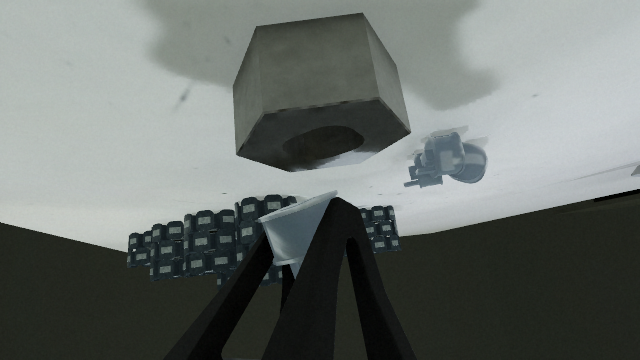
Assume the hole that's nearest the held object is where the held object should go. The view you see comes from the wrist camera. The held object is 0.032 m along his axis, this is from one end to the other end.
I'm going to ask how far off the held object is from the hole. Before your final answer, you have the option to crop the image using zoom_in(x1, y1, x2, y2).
zoom_in(120, 40, 400, 320)
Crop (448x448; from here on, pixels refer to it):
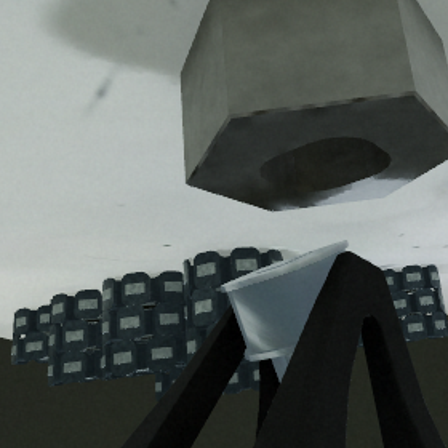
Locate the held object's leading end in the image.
(284,261)
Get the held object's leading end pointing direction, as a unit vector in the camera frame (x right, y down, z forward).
[-0.34, -0.94, 0.00]
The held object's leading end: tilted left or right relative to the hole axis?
Left
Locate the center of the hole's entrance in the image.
(326,167)
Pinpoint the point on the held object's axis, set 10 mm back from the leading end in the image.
(297,298)
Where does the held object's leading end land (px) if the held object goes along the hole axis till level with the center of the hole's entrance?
(275,172)
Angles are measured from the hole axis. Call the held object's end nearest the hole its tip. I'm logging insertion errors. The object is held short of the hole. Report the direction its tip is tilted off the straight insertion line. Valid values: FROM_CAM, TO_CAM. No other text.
TO_CAM
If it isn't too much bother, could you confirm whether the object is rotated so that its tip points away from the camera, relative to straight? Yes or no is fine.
No
